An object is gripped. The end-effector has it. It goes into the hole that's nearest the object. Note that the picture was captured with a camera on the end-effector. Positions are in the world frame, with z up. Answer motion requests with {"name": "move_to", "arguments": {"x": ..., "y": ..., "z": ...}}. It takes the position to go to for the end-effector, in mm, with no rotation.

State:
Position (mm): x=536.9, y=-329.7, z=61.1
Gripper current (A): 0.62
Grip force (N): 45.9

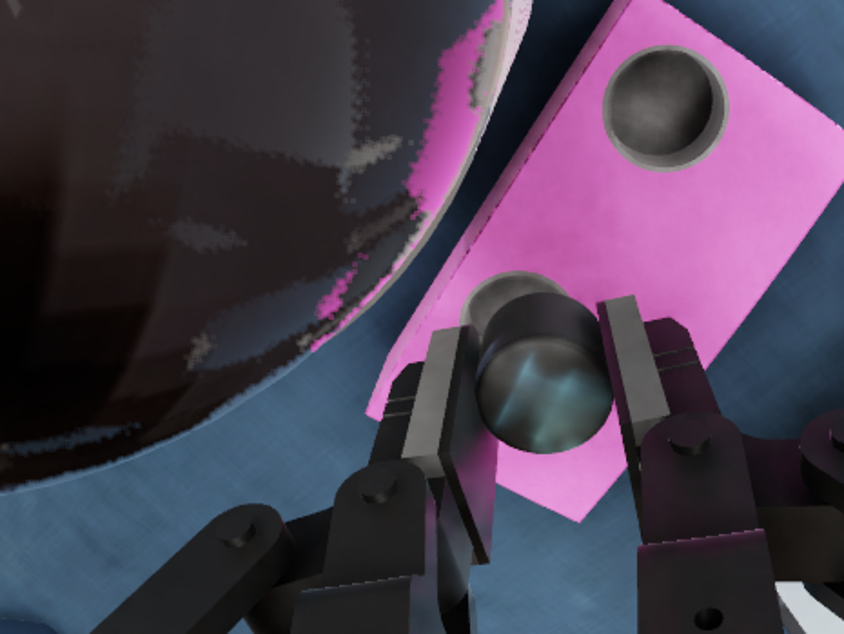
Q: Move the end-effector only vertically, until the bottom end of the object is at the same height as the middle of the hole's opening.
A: {"name": "move_to", "arguments": {"x": 536.9, "y": -329.7, "z": 39.3}}

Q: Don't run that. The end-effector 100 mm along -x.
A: {"name": "move_to", "arguments": {"x": 436.9, "y": -329.7, "z": 61.1}}
